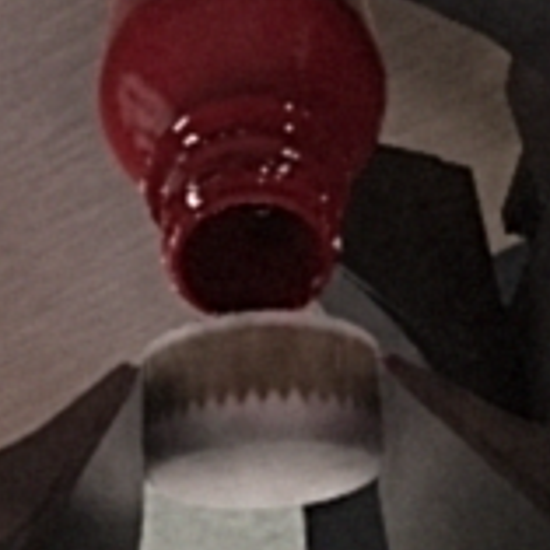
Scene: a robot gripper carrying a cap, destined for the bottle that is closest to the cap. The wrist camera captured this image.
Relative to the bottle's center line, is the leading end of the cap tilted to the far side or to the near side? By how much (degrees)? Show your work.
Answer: If it were straight, the cap would be seen about 43° from end-on
It's seen about 67° from end-on
Its rear end leans 67 - 43 = 24° to the far side, so its leading end points to the near side
Final answer: 24° to the near side

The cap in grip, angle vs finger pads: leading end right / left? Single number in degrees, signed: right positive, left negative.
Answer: -1

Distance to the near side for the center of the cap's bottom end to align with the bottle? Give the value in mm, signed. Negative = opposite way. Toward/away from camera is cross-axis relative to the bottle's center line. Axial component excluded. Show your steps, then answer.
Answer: Leading end at (258, 362), bottle at (252, 262)
Gap along the axis ≈ 27.3 mm
Pushed straight on, it lands at (251, 234)
Its miss has a component of 28.5 px to the near side
Scale that way ≈ 5.5 px/mm
Offset = 28.5 / 5.5 = 5.2 mm
Final answer: -5.2

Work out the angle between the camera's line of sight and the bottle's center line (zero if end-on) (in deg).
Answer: 37

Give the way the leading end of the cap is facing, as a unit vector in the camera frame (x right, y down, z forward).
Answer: [-0.03, -0.83, 0.56]

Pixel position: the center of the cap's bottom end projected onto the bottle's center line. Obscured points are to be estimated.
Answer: (259, 392)

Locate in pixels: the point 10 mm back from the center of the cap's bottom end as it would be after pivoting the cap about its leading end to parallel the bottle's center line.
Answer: (261, 419)
